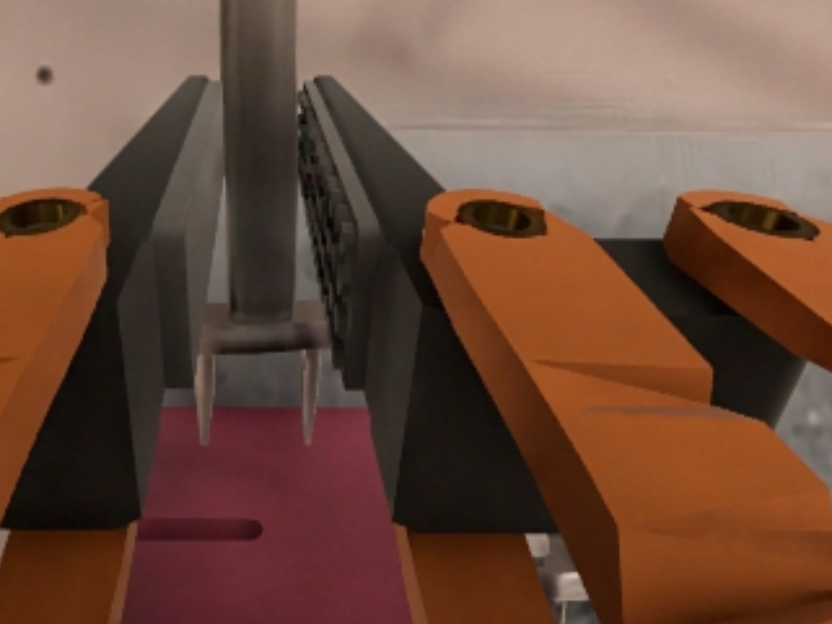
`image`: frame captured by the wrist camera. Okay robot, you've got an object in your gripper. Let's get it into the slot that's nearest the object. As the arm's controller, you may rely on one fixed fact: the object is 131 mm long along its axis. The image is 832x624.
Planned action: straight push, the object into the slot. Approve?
No. Swing the object's back end 15° away from the camera, pivoting on its leading end. Move the object 14.6 mm left and 16.0 mm towards the camera. Then slide it straight in.
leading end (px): (255, 443)
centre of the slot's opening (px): (188, 529)
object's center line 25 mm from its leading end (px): (255, 347)
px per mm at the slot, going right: 4.9
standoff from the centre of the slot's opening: 9.6 mm
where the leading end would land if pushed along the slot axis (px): (255, 485)
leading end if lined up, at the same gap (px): (188, 480)
